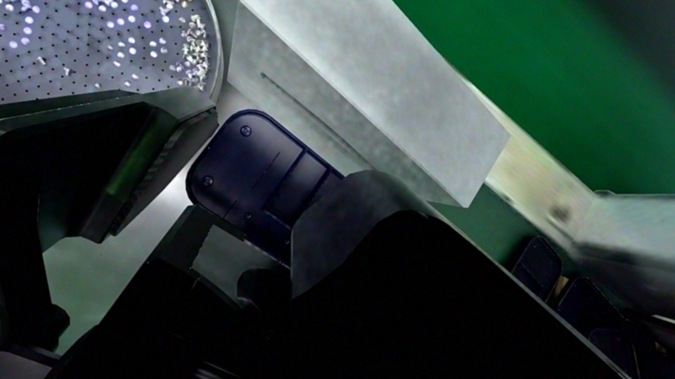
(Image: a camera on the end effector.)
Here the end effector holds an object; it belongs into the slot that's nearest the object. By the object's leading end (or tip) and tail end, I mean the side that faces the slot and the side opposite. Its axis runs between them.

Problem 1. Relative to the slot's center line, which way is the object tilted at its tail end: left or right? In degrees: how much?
0 deg
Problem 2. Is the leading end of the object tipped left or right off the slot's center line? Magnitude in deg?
0 deg
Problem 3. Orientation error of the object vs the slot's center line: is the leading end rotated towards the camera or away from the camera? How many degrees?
1 deg away
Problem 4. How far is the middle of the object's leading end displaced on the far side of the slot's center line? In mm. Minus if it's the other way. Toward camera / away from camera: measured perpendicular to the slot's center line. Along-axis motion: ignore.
-6.7
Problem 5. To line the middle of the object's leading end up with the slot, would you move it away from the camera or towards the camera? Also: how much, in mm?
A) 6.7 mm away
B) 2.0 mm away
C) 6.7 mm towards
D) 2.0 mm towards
A
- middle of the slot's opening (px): (330, 131)
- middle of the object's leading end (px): (319, 156)
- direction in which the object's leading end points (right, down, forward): [0.56, -0.81, 0.14]
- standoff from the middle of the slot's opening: 12.6 mm
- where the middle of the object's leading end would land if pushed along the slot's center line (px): (337, 130)
